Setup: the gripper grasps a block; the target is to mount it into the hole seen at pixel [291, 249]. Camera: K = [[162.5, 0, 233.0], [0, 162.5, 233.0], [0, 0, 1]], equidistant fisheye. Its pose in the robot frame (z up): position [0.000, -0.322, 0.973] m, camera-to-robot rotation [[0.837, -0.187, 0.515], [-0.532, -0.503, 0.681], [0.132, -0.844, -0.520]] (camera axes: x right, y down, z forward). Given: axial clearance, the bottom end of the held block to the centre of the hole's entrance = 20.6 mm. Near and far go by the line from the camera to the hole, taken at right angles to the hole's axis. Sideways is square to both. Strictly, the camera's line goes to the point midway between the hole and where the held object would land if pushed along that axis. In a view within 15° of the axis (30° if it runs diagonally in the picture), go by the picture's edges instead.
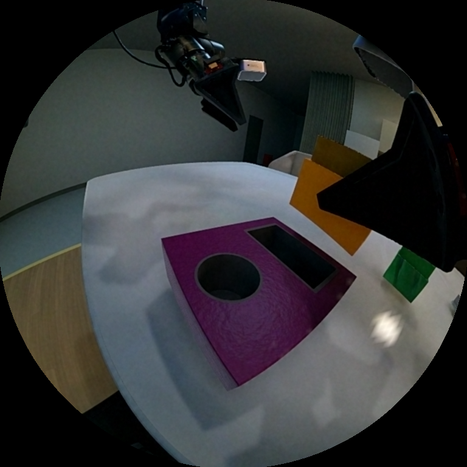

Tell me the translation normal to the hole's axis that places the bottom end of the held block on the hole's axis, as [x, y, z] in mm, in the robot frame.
[-29.6, 6.6, 0.0]

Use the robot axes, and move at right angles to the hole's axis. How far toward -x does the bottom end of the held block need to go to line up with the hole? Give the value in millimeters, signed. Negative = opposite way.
30

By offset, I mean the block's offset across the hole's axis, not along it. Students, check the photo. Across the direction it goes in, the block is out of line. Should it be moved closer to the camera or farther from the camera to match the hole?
Closer

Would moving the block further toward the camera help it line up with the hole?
Yes

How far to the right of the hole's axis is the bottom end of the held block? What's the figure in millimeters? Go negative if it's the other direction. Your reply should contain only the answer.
18

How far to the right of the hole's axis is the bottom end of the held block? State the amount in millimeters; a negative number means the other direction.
18

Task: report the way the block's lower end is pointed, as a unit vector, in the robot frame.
[0.08, 0.14, -0.99]

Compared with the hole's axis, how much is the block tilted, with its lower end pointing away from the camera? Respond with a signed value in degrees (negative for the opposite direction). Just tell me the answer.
7

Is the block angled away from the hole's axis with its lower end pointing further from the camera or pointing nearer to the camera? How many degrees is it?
7° further

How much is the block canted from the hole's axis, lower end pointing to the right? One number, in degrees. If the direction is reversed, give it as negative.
-6

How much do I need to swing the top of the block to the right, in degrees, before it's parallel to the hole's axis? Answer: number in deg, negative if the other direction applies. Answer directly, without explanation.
-6
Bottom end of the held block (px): (328, 222)
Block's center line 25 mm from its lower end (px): (342, 194)
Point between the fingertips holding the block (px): (329, 202)
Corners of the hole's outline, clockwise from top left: (246, 231), (276, 224), (336, 268), (313, 289)
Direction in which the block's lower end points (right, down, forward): [-0.14, 0.75, 0.65]
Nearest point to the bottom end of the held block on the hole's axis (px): (301, 224)
